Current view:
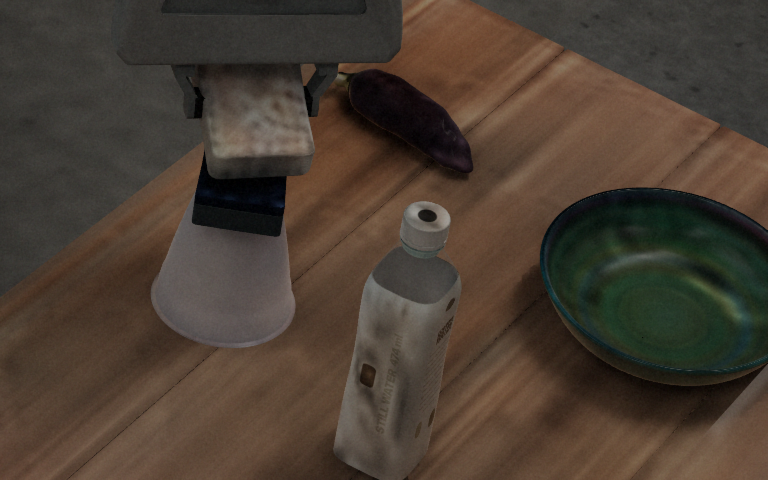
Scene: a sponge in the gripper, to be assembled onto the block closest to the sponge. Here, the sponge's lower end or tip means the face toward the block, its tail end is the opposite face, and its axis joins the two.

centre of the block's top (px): [246, 146]
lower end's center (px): [249, 113]
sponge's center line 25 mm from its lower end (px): [254, 91]
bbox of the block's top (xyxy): [194, 87, 295, 207]
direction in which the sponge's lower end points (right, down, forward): [-0.17, 0.59, 0.79]
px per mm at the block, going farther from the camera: 0.9
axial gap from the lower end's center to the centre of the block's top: 15.9 mm

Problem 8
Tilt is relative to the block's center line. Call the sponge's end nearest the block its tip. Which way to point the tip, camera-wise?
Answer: Toward the camera.

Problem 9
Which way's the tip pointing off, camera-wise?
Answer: Away from the camera.

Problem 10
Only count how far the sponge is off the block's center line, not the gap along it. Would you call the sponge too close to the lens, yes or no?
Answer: No

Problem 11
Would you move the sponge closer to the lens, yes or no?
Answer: Yes

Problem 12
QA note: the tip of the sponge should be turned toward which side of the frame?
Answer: Right

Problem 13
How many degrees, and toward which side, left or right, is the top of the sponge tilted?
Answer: 3 degrees, right

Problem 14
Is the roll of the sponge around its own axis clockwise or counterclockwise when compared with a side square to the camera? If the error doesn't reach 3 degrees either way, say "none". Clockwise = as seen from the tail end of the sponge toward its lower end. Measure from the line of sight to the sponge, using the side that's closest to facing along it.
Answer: counterclockwise

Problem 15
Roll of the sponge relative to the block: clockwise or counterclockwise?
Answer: counterclockwise

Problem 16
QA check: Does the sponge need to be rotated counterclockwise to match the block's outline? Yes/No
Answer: No
